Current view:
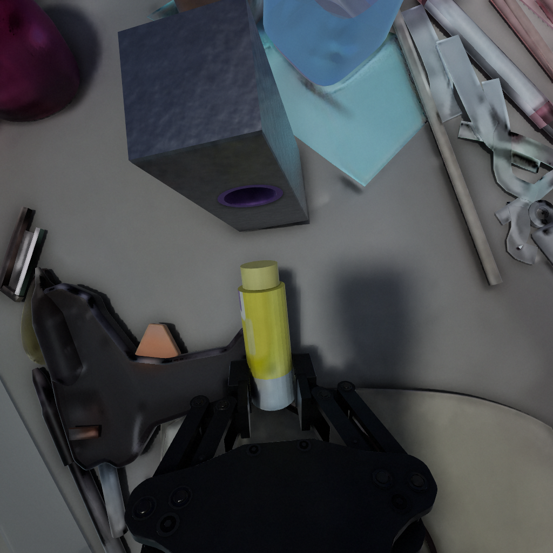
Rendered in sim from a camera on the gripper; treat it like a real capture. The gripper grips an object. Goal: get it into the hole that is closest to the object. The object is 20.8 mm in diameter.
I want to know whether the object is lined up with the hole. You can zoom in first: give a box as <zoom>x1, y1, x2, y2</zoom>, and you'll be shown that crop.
<zoom>100, 100, 440, 440</zoom>
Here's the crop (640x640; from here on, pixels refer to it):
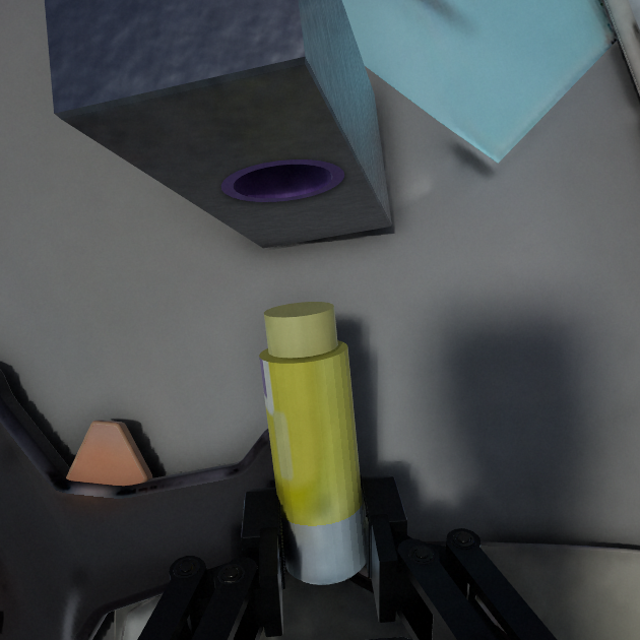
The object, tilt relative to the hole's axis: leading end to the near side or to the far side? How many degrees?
Near side, 19°
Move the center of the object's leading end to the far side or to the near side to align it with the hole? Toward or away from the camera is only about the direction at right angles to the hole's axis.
Near side
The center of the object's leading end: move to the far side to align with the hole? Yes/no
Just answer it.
No
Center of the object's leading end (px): (298, 309)
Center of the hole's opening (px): (283, 182)
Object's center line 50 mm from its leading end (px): (320, 506)
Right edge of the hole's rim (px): (332, 177)
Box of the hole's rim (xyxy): [233, 164, 332, 198]
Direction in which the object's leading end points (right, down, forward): [-0.10, -0.97, -0.23]
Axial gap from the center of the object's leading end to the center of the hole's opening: 26 mm
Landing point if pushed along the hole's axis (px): (285, 197)
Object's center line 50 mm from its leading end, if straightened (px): (325, 530)
